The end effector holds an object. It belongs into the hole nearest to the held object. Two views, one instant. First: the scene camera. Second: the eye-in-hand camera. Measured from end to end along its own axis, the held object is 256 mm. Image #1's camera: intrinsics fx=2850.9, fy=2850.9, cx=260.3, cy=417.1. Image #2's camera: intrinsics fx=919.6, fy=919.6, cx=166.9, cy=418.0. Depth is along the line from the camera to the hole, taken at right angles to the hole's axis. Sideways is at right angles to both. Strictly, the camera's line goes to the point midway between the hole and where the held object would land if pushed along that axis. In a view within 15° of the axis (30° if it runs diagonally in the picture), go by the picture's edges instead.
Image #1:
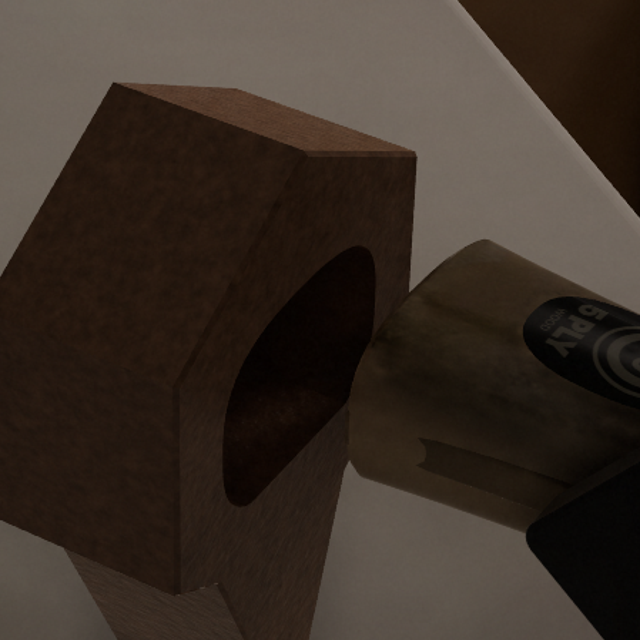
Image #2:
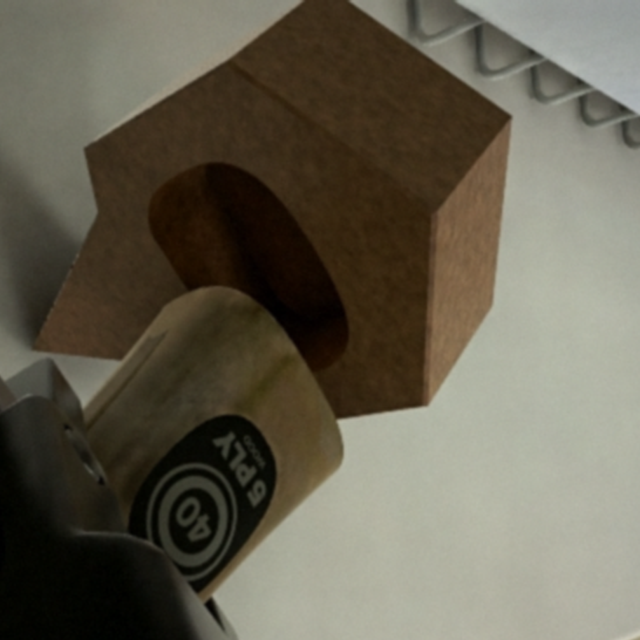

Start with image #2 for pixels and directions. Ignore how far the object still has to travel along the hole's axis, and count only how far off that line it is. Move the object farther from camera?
No

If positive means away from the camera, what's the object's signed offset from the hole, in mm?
+7.0 mm

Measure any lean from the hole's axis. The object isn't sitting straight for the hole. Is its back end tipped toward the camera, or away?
Toward

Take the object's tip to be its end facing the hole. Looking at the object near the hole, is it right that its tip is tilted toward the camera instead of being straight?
No

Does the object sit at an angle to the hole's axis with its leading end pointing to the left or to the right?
Right

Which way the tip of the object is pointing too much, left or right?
It points too much to the right.
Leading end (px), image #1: (416, 349)
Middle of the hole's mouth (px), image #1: (301, 370)
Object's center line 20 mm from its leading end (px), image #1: (556, 410)
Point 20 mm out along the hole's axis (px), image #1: (447, 427)
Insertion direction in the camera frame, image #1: [-0.85, -0.34, 0.40]
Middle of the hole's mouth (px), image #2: (249, 276)
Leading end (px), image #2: (257, 384)
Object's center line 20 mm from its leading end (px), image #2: (178, 465)
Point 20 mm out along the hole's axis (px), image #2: (174, 356)
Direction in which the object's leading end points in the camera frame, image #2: [0.58, -0.56, 0.59]
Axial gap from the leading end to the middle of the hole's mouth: 8.5 mm
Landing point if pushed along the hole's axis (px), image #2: (285, 350)
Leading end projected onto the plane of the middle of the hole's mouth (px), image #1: (356, 326)
